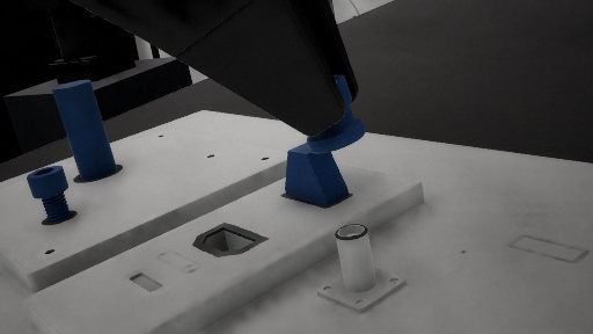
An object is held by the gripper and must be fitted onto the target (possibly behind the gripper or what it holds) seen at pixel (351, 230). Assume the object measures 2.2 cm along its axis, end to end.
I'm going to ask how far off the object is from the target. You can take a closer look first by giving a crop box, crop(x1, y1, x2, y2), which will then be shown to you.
crop(260, 110, 440, 290)
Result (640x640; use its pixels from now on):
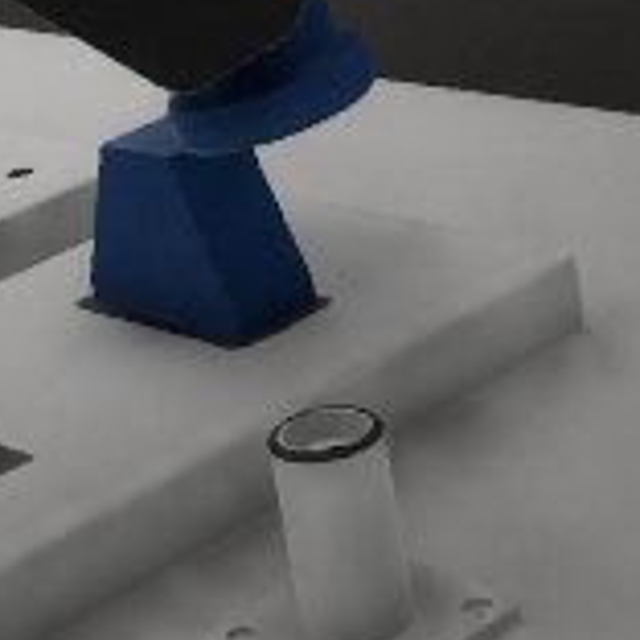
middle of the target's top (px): (324, 429)
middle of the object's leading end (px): (279, 113)
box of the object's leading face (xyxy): [180, 69, 379, 158]
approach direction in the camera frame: [0.19, 0.93, 0.32]
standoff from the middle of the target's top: 22.8 mm
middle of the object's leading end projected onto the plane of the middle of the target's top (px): (330, 408)
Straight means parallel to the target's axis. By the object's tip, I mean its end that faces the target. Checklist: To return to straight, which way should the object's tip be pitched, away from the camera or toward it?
The tip should be pitched 2.6° away from the camera.
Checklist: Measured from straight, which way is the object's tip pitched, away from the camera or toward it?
The tip is pitched 2.6° toward the camera.
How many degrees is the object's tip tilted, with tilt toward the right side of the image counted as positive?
9.8°
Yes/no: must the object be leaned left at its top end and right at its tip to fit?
no
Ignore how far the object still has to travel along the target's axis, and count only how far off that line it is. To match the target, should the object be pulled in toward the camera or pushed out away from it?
Pulled in
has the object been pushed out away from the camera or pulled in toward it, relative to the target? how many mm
pushed out away from the camera, 3.3 mm
